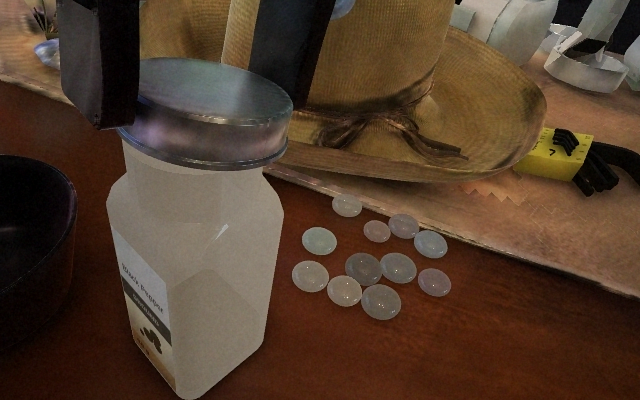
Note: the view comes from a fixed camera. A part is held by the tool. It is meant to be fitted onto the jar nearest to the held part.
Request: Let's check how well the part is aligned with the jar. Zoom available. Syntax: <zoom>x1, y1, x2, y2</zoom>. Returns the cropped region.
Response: <zoom>70, 10, 330, 270</zoom>
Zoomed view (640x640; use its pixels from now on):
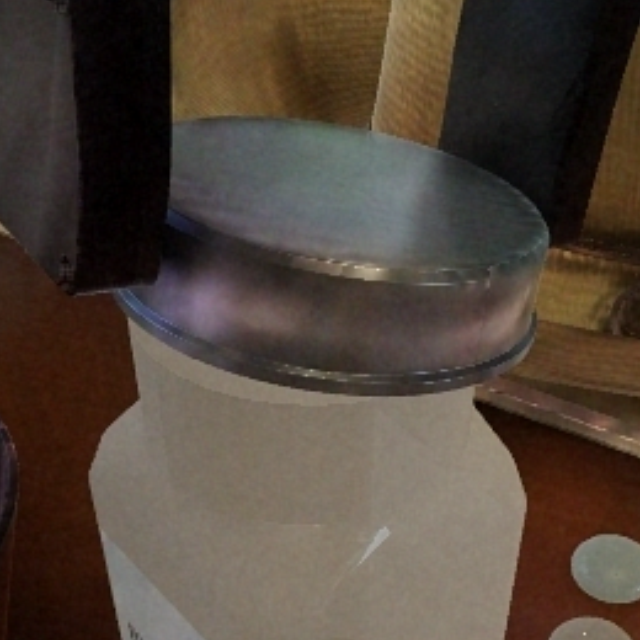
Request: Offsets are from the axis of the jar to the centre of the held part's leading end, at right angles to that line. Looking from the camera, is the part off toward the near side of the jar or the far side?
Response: Near side
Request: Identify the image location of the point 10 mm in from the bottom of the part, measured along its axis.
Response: (343, 203)
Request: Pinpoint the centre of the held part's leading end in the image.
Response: (334, 292)
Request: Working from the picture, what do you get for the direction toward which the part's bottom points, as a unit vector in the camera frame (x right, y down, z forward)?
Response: [-0.24, 0.83, 0.51]
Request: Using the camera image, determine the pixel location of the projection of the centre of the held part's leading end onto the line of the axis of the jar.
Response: (311, 273)
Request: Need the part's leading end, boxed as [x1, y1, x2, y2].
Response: [109, 213, 534, 398]
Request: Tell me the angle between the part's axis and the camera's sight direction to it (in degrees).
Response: 66 degrees
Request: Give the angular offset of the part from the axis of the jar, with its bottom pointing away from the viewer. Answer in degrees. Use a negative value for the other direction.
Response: -6
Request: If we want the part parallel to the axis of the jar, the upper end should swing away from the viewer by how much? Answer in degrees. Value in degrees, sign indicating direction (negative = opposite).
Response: -6
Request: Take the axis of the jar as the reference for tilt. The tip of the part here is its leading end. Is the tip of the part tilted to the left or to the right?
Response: The tip is tilted to the left.
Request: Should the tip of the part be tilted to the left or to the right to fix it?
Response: The tip should be tilted to the right.
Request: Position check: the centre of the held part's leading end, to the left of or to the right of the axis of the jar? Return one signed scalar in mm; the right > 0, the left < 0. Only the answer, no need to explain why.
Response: 2
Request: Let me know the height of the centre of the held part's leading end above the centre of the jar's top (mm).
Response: 4 mm
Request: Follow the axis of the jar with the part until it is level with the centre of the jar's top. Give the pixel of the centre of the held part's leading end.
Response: (334, 322)
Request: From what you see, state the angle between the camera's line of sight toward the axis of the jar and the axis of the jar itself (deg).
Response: 59 degrees
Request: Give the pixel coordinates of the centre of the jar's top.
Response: (312, 303)
